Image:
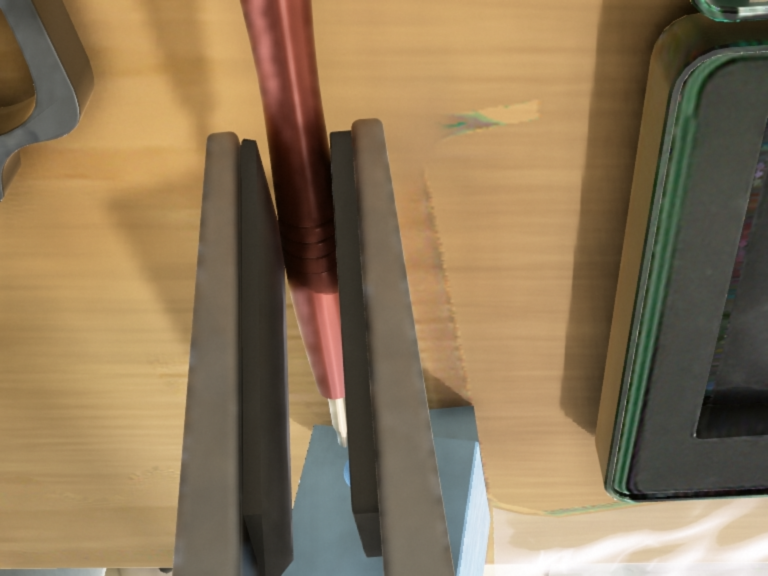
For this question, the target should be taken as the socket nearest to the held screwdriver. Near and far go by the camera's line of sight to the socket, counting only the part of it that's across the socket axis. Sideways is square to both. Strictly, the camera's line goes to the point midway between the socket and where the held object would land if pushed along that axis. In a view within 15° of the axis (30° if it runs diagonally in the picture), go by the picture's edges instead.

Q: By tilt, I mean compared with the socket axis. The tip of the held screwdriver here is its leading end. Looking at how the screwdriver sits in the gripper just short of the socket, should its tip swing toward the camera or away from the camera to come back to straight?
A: Its tip should swing 7° away from the camera.

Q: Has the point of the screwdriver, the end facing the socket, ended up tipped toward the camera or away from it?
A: Toward the camera

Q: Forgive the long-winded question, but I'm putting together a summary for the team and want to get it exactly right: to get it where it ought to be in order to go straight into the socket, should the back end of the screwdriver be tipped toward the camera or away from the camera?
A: Toward

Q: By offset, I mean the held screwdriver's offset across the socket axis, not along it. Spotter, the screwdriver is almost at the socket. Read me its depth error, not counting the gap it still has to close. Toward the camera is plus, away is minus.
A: -3.7 mm

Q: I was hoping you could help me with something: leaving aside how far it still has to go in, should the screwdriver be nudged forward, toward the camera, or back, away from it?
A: forward

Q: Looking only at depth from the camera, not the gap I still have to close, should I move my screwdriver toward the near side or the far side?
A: Toward the near side.

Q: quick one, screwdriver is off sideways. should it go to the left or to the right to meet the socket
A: to the right

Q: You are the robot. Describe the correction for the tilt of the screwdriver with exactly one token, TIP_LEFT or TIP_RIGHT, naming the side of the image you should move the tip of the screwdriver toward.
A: TIP_RIGHT

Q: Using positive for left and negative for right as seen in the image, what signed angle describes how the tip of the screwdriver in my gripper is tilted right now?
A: 9°
